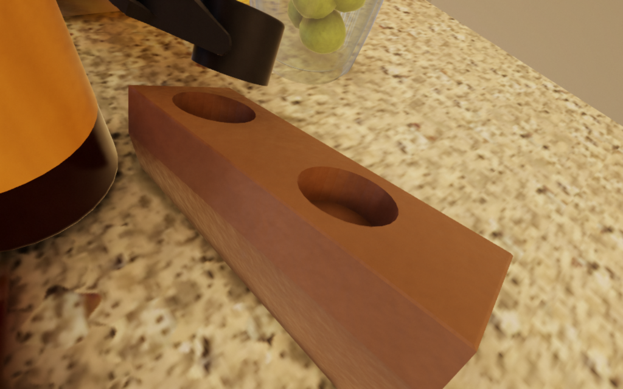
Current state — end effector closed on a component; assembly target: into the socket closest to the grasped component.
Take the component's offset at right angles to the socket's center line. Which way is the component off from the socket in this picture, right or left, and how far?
Right, 4.0 mm
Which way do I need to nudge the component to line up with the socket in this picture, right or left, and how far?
Left, 4.0 mm
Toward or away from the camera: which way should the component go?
Toward the camera
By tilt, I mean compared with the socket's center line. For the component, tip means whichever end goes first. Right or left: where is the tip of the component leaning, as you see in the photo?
left
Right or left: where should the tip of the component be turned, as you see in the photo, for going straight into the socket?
right
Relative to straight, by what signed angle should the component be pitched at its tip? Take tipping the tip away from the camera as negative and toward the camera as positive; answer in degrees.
-7°
